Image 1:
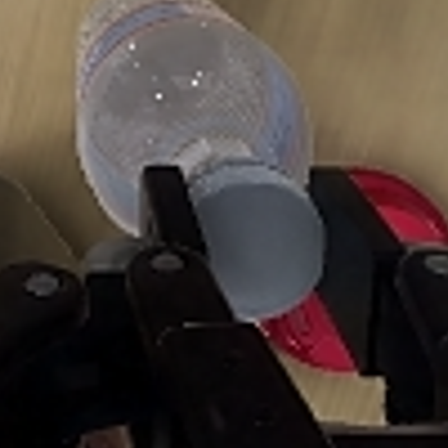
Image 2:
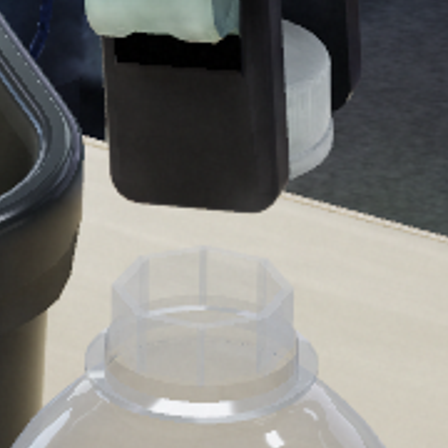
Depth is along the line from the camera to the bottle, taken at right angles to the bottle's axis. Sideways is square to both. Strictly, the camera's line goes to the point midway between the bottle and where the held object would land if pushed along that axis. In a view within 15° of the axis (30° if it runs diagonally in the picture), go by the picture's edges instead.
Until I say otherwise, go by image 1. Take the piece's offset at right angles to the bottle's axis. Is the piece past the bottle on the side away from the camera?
No

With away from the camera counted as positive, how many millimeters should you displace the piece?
1.7 mm
